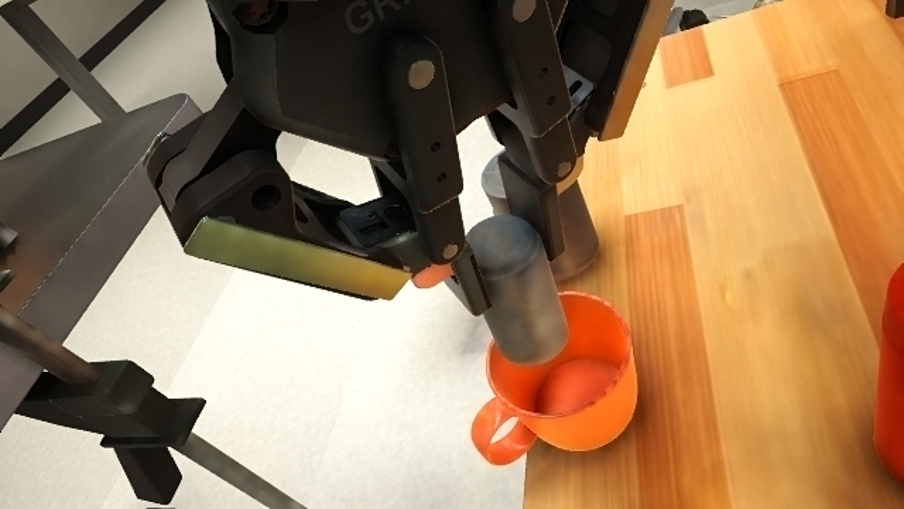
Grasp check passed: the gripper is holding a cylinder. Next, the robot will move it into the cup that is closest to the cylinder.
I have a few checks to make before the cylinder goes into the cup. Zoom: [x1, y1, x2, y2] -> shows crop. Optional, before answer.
[430, 200, 700, 470]
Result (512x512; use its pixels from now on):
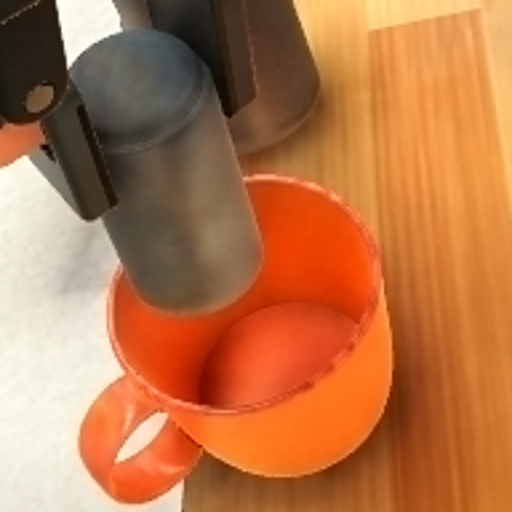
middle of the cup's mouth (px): (236, 285)
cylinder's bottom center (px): (194, 258)
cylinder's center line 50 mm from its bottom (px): (133, 96)
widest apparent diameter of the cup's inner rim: 265 px
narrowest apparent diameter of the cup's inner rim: 214 px
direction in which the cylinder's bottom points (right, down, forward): [0.30, 0.65, 0.70]
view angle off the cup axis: 38°
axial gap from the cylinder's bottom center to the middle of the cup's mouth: 9.3 mm
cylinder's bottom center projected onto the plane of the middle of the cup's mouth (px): (208, 284)

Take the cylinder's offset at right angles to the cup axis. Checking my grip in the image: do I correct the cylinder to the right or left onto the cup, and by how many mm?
Right, 4.9 mm

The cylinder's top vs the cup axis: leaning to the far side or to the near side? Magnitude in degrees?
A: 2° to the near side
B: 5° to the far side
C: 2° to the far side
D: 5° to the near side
D

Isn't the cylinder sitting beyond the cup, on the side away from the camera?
Yes

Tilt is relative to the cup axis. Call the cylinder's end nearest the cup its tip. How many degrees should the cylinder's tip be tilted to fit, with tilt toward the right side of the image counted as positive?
5°

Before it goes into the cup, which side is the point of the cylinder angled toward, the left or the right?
It's angled toward the left.
